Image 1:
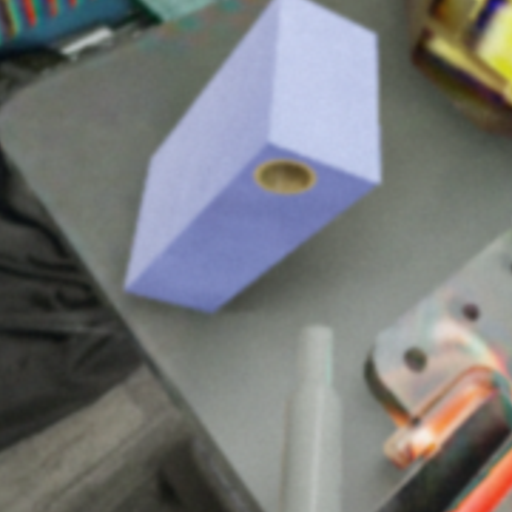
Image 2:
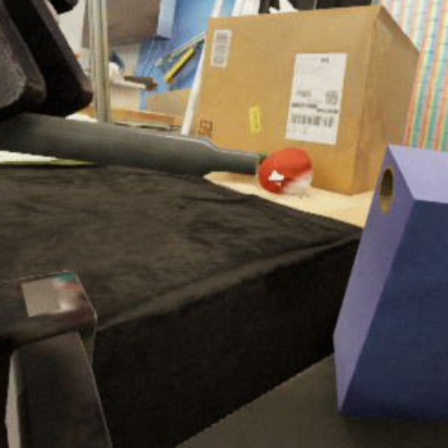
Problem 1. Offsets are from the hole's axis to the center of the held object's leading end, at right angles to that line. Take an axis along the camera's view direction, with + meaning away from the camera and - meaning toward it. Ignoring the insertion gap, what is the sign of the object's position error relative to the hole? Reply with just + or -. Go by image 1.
-
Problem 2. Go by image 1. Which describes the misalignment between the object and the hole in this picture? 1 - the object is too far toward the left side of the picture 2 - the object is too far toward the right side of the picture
2
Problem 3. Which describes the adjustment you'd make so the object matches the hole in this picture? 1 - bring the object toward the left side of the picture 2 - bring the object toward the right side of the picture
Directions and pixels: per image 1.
1
